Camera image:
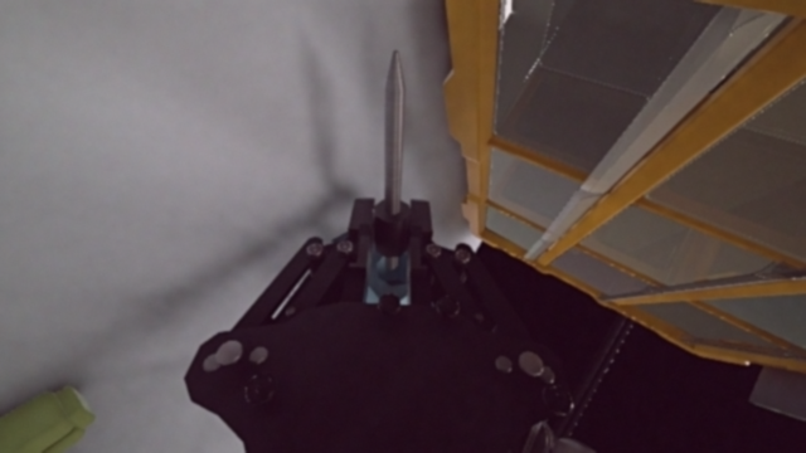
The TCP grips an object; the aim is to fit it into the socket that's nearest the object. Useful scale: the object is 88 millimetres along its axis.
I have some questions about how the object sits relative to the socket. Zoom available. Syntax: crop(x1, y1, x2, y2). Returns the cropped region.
crop(320, 170, 470, 320)
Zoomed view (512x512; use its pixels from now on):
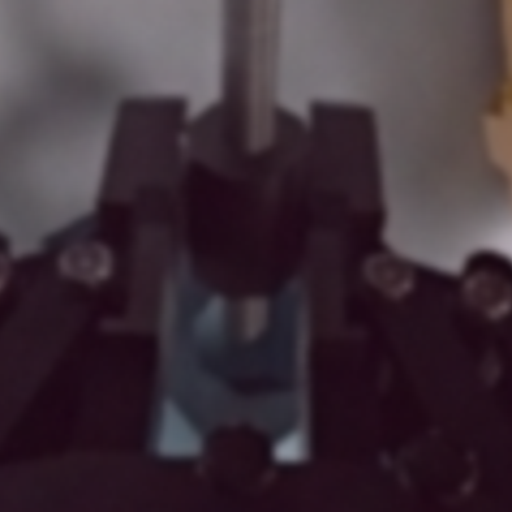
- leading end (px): (243, 334)
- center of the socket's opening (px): (260, 336)
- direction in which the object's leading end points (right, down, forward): [-0.04, 0.73, 0.68]
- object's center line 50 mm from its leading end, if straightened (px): (244, 60)
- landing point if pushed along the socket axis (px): (243, 339)
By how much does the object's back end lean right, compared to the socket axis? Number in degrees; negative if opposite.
0
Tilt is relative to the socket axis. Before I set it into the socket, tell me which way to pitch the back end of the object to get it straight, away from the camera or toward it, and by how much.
Toward the camera by 7°
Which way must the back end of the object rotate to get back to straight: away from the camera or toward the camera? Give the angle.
Toward the camera, 7°
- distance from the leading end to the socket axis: 2.4 mm
